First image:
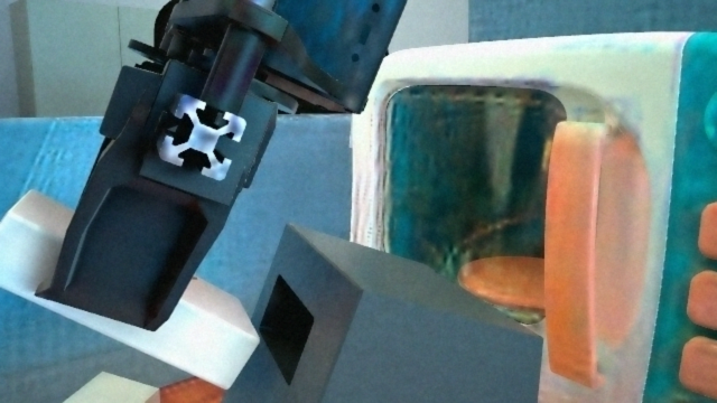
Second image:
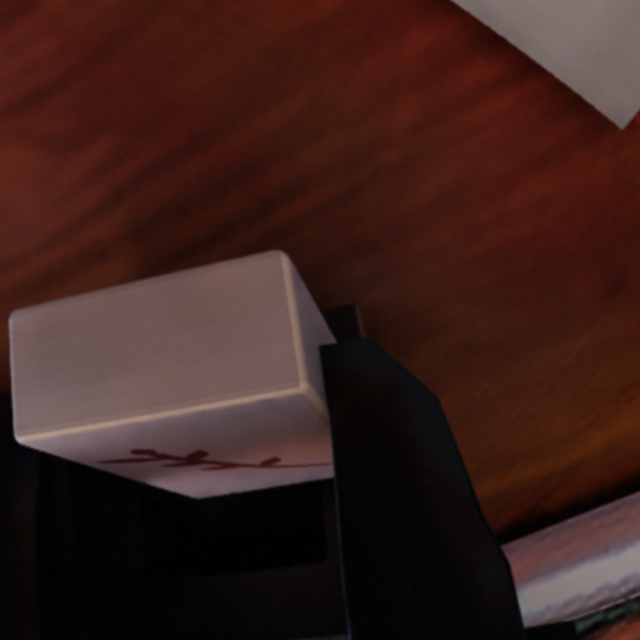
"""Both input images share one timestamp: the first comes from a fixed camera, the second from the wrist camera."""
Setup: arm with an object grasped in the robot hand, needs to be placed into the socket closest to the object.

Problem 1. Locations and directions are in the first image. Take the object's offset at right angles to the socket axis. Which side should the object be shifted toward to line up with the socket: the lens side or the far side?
the lens side
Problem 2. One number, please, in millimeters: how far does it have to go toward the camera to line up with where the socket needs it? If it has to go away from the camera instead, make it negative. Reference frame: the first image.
+13.7 mm
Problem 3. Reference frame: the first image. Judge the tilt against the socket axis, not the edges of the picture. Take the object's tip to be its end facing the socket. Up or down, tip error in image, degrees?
Down 14°
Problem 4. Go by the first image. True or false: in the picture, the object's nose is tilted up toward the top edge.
False
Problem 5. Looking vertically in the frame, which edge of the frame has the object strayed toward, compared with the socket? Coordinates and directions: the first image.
The bottom edge
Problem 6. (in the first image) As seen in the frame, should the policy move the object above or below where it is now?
Above
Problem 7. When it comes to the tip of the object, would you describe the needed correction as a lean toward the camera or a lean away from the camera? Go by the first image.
Toward
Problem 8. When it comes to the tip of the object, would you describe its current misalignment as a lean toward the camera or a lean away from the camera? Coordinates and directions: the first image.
Away
